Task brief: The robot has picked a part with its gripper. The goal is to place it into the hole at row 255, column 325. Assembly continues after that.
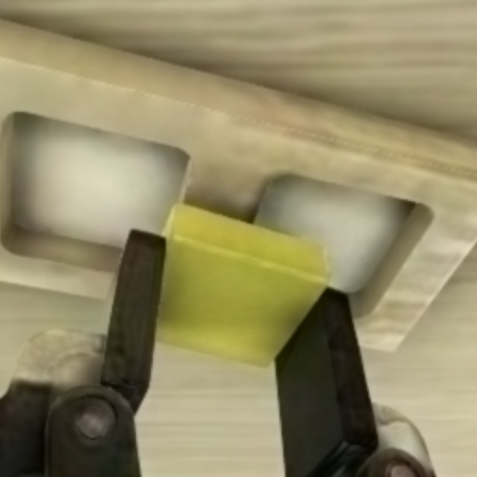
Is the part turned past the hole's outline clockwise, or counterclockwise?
clockwise

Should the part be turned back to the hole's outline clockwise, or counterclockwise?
counterclockwise

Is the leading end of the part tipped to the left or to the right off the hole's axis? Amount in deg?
0°

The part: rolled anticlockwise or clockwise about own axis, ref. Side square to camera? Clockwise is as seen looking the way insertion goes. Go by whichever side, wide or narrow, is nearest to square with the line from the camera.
clockwise
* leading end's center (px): (225, 273)
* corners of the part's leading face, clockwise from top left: (175, 198), (325, 244), (265, 333), (134, 299)
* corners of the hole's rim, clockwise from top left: (274, 169), (441, 208), (365, 322), (224, 295)
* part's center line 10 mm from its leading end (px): (225, 308)
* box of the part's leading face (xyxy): [134, 198, 325, 333]
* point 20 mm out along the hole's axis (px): (337, 324)
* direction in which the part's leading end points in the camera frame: [0.01, -0.72, 0.70]
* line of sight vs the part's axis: 44°
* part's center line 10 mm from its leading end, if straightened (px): (225, 308)
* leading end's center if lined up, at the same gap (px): (328, 273)
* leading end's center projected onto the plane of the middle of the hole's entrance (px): (225, 254)
